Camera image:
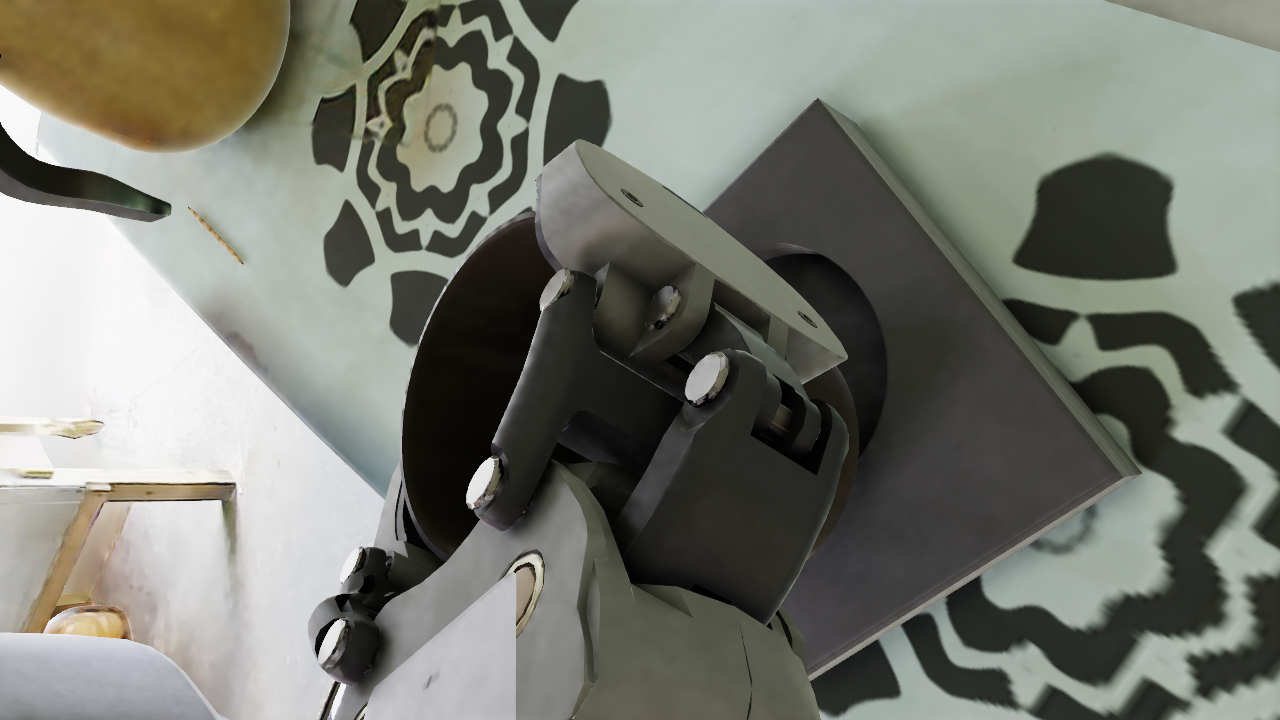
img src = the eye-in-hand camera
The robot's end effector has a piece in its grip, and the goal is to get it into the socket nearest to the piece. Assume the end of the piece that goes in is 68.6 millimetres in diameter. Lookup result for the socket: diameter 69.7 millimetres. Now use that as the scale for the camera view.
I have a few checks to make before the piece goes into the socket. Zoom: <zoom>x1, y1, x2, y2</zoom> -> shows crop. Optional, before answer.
<zoom>340, 0, 1060, 720</zoom>
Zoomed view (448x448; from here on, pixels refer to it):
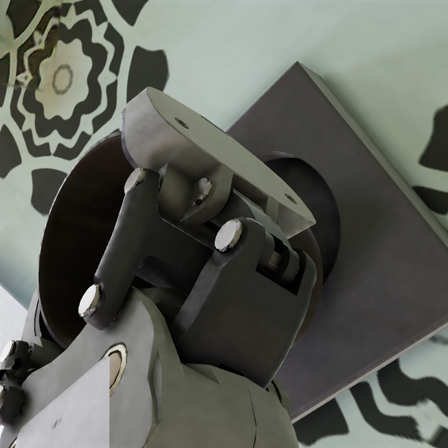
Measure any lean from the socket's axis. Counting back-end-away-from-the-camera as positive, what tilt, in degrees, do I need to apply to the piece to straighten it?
-11 degrees
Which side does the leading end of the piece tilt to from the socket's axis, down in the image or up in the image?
Down
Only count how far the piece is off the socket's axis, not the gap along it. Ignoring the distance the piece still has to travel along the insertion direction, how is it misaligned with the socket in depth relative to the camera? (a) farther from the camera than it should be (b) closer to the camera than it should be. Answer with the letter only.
b
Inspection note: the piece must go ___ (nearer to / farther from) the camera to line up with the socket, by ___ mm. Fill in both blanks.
Farther from, 4.2 mm
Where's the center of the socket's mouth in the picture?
[261, 232]
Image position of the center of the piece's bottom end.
[258, 283]
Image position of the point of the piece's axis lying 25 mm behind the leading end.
[216, 271]
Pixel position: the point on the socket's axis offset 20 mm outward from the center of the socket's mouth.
[237, 229]
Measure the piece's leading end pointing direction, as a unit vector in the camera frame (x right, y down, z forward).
[0.72, 0.25, 0.65]
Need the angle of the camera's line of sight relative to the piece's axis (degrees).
41°
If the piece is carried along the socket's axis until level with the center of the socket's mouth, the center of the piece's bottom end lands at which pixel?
[269, 283]
